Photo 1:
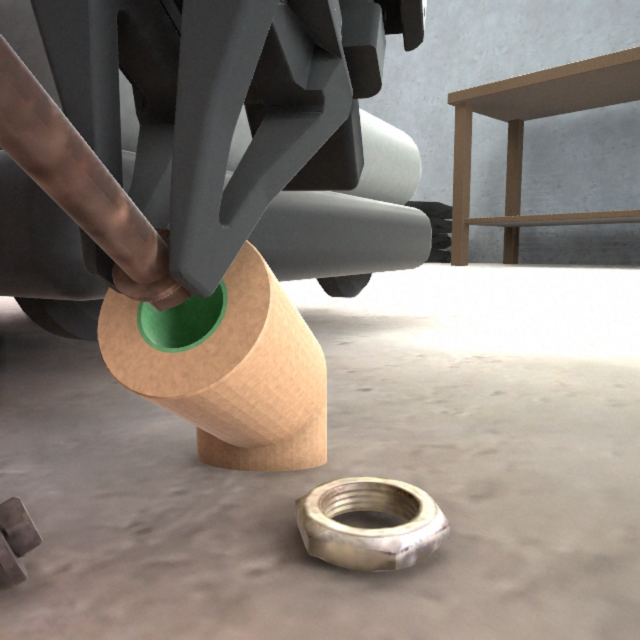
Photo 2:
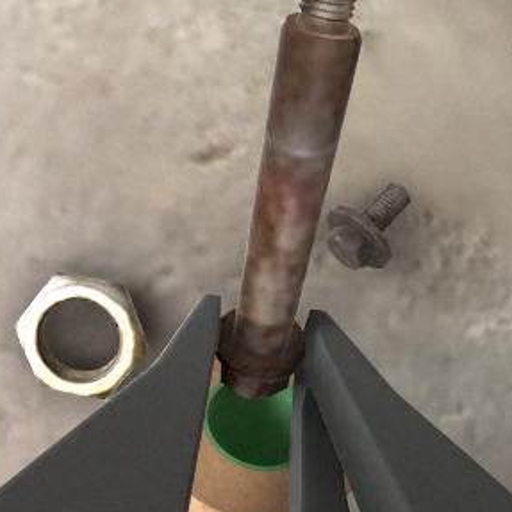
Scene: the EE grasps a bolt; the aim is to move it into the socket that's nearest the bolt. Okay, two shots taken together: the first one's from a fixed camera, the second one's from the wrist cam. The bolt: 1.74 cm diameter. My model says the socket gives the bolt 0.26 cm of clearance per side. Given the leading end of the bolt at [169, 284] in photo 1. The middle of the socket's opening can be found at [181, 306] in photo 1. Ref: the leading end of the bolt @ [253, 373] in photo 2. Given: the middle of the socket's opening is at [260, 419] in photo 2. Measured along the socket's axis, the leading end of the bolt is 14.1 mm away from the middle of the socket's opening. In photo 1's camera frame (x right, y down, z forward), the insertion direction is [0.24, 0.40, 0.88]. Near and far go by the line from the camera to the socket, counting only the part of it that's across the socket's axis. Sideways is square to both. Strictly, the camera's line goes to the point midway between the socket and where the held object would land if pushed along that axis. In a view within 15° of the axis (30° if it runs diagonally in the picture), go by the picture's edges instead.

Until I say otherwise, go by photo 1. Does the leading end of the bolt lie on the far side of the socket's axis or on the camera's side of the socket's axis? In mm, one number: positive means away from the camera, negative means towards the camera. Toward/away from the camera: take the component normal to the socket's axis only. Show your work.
Photo 1: leading end at [169, 284], socket at [181, 306]
Photo 2: leading end at [253, 373], socket at [260, 419]
Let g be the gap along the axis, d the offset away from photo 1's camera, and s the offset downward in photo 1
s ≈ -1.9 mm
In photo 1 it looks 5.5 mm out along the axis: 0.61 g + 0.79 d + 0.01 s = 5.5
In photo 2 it looks 8.0 mm out along the axis: 0.59 g - 0.29 d + 0.75 s = 8.0
Solving: g = 14.1 mm, d = -3.9 mm
Answer: -3.9
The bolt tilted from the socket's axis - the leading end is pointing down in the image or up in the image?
Down
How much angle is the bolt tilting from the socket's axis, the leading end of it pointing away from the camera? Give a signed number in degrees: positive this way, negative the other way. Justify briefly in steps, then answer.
If it were straight, the bolt would be seen about 40° from end-on
It's seen about 37° from end-on
Its back end leans 40 - 37 = 3° towards the camera, so its leading end points away from the camera
Answer: 3
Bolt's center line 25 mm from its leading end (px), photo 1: [114, 222]
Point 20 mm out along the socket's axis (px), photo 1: [140, 268]
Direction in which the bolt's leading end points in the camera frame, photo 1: [0.17, 0.41, 0.90]
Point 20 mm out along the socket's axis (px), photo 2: [282, 360]
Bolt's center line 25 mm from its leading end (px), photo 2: [272, 279]
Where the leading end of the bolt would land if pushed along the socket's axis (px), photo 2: [240, 413]
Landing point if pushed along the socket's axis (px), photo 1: [196, 309]
